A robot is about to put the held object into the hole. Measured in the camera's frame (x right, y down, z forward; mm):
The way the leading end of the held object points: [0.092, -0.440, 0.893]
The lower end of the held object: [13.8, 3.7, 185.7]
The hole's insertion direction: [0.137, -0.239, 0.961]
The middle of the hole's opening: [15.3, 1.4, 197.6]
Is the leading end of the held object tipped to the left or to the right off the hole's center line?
Left
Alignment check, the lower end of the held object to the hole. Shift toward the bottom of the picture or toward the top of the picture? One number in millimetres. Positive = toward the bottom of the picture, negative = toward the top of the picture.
0.7
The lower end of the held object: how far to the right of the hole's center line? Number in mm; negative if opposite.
0.2
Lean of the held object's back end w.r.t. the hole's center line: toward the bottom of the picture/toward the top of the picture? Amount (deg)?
Down, 12°
